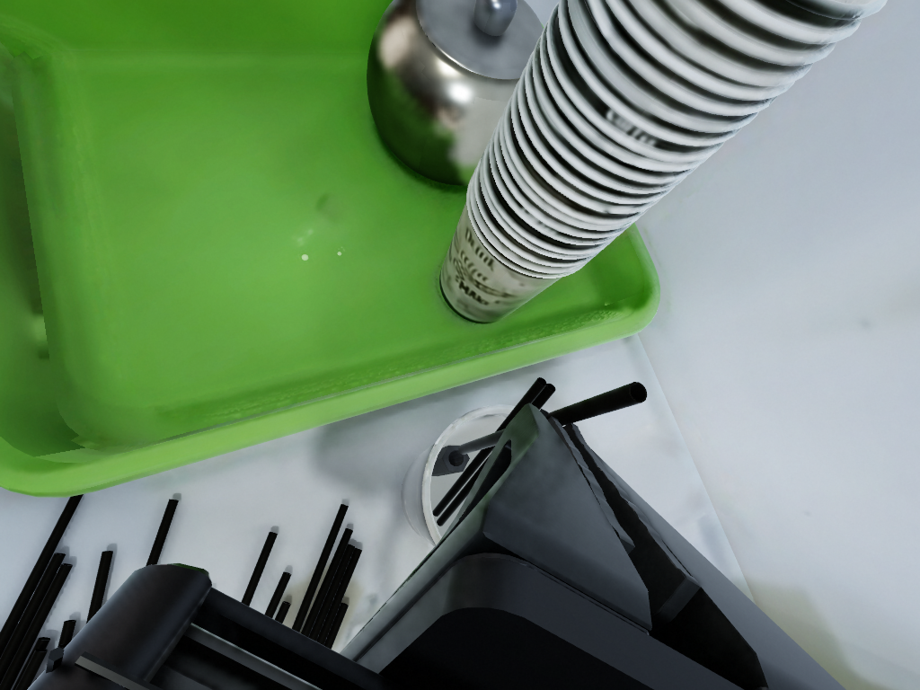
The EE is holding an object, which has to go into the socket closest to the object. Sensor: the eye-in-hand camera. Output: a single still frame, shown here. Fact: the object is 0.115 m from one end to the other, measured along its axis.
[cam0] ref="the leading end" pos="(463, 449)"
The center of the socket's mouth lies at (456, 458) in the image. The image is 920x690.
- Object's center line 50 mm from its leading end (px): (509, 434)
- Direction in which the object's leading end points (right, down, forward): [-0.29, 0.30, 0.91]
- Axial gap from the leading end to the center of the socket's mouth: 24.3 mm
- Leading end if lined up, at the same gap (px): (472, 453)
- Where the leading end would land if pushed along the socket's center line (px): (447, 454)
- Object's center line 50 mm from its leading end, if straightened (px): (509, 434)

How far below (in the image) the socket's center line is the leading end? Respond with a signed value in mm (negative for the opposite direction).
-2.8

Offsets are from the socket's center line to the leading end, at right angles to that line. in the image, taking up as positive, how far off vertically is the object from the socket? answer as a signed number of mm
+2.8 mm

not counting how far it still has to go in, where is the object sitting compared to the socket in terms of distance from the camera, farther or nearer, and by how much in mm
nearer, 3.5 mm

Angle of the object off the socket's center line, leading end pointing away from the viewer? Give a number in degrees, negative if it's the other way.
0.3
